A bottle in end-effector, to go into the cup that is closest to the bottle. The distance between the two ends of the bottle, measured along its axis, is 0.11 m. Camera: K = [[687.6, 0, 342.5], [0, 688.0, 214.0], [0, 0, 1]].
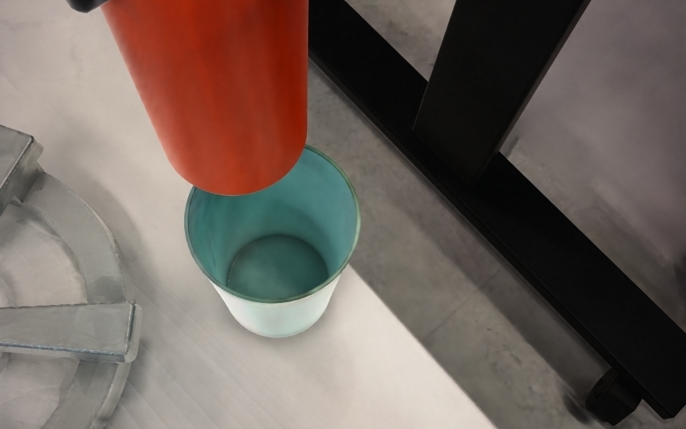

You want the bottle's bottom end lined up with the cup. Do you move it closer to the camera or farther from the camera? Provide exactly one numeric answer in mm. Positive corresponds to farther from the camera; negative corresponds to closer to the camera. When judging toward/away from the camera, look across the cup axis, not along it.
-12.4
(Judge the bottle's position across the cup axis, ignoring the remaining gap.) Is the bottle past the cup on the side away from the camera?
Yes
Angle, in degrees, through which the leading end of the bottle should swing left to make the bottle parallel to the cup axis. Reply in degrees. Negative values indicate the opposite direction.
1
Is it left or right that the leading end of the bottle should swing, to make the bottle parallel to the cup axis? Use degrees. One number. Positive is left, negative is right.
1
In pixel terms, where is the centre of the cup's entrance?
[273, 216]
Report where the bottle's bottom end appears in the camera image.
[235, 130]
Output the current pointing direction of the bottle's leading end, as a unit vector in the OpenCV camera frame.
[-0.05, 0.36, 0.93]
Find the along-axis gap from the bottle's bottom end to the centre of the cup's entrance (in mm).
26.7
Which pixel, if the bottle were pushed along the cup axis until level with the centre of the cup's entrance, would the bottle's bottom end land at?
[242, 177]
